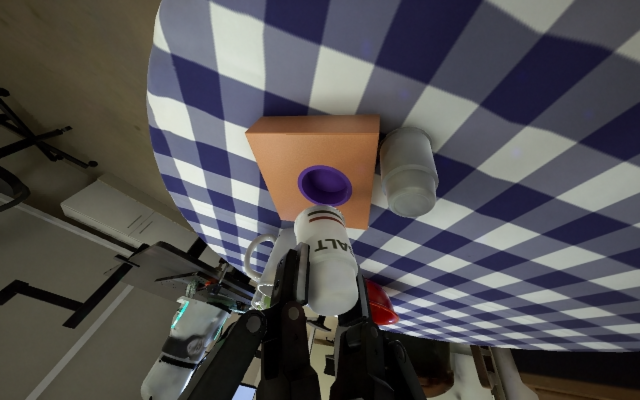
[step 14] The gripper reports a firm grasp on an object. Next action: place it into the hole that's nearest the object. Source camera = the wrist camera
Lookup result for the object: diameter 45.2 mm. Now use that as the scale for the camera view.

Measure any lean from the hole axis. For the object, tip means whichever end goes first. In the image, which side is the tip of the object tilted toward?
Left

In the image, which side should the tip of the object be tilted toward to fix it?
Right

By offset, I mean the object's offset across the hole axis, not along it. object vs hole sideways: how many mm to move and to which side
5.8 mm, left

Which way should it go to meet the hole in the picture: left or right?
Left

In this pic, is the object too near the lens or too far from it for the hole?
Too far

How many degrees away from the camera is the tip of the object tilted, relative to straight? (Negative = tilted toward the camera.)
20°

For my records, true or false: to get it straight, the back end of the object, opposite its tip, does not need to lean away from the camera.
False

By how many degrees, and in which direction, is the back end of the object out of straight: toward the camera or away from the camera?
20°, toward the camera
